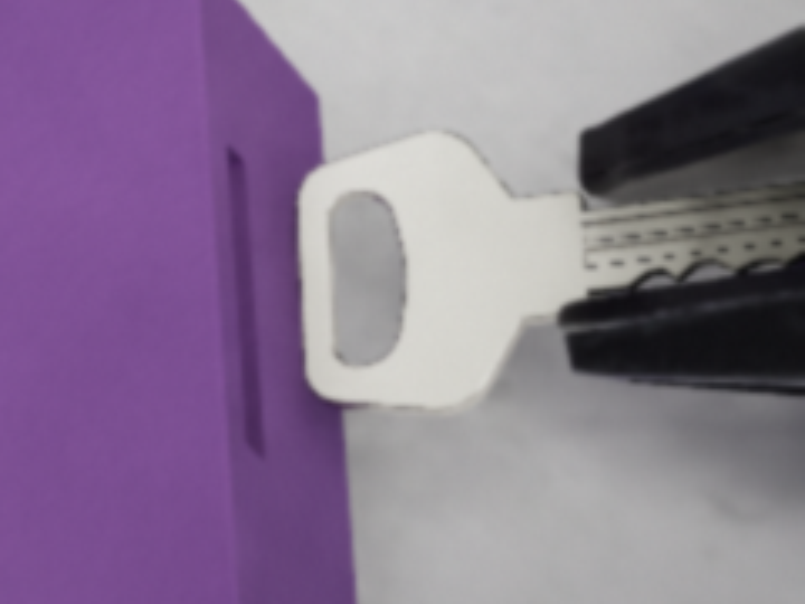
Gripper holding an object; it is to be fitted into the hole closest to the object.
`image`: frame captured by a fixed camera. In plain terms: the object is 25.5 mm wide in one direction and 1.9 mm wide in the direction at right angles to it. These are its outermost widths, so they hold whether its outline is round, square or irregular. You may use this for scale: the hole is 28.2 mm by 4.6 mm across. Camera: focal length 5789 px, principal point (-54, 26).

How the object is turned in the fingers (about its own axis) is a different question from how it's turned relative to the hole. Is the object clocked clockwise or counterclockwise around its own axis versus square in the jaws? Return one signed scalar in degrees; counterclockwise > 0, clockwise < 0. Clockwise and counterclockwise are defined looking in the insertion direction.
-11.2
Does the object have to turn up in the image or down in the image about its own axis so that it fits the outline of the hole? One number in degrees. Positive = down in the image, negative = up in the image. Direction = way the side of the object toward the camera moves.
-7.2
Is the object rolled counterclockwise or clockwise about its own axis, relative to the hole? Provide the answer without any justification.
counterclockwise
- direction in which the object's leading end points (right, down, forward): [-0.94, 0.13, 0.31]
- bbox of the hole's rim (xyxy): [226, 141, 265, 463]
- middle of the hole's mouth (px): (245, 301)
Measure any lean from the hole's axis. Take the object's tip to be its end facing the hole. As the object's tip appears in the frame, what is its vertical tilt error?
Tip tilted up
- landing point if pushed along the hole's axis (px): (291, 290)
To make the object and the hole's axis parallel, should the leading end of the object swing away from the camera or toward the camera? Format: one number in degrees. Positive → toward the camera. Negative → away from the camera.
-1.4
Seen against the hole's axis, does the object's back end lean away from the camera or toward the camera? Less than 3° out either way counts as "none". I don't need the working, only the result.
none
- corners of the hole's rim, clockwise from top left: (226, 141), (245, 162), (265, 463), (246, 444)
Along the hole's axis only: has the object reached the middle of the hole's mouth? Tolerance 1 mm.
yes
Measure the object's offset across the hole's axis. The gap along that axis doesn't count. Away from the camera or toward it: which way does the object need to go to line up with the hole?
toward
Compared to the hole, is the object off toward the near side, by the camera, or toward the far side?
Toward the far side, 13.8 mm.
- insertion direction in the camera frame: [-0.92, 0.21, 0.33]
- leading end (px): (301, 288)
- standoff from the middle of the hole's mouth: 0.0010 m
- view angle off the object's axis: 75.0°
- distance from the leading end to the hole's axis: 0.0138 m
